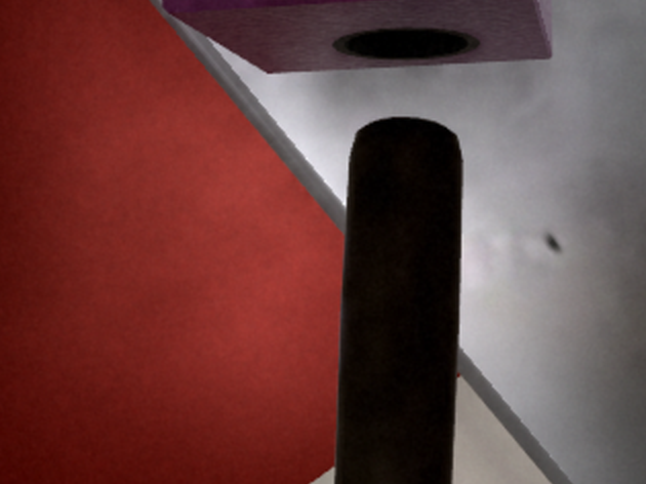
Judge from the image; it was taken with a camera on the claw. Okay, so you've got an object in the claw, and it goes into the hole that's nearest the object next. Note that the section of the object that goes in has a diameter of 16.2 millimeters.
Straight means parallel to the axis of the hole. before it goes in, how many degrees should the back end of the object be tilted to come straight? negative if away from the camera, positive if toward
-11°

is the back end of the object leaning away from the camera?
no

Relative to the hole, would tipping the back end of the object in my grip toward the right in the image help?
Yes

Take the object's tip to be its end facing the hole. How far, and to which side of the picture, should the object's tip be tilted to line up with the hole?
3° to the left

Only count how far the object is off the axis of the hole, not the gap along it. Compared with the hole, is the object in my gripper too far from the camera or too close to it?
It's too far from the camera.

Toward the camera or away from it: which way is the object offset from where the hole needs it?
Away
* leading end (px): (407, 131)
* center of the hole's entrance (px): (406, 45)
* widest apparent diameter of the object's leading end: 105 px
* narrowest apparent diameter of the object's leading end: 35 px
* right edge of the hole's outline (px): (468, 44)
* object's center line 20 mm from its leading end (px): (401, 270)
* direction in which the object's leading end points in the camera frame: [0.03, -0.98, 0.17]
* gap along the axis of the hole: 11.4 mm
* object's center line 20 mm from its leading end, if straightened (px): (409, 273)
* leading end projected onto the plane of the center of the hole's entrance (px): (405, 50)
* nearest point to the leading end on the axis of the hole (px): (407, 128)
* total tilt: 12°
